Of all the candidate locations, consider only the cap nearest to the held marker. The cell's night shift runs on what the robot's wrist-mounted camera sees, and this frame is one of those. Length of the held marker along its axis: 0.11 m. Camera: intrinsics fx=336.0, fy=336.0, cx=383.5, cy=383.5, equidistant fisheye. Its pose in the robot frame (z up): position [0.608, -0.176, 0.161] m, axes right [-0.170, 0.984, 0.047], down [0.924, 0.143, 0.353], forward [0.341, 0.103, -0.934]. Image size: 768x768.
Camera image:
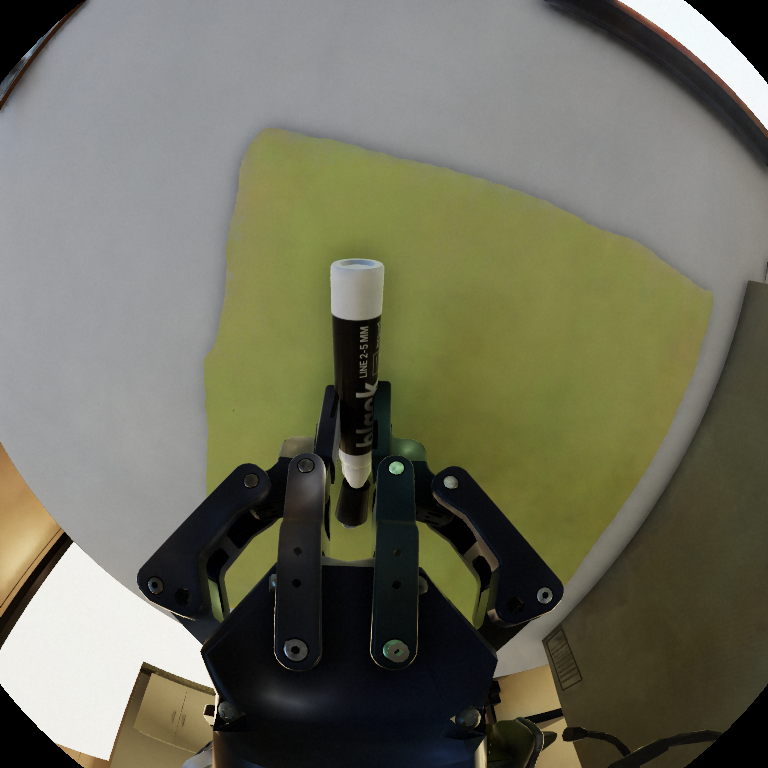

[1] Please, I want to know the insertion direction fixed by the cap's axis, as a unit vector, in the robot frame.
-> [1.00, 0.00, 0.02]
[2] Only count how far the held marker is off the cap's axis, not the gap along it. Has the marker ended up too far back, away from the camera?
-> No
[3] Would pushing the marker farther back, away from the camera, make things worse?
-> No
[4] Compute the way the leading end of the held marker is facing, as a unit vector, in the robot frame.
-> [0.97, 0.13, -0.21]
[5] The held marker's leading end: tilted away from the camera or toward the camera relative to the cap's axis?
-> away
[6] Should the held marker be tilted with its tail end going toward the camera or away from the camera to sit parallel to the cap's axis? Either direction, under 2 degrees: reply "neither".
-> away
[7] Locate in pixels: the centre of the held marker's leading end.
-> [356, 482]
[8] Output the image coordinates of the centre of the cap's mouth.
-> [356, 483]
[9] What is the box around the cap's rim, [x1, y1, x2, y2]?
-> [342, 475, 369, 491]
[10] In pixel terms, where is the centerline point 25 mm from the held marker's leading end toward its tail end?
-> [356, 448]
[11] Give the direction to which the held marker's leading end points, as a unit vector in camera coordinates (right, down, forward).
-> [-0.05, 0.84, 0.54]
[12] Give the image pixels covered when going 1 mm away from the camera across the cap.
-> 1.1
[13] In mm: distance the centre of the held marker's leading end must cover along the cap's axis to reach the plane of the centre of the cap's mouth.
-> 3 mm
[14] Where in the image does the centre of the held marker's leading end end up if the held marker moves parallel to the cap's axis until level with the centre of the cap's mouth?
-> [355, 486]
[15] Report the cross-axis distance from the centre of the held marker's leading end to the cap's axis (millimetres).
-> 3
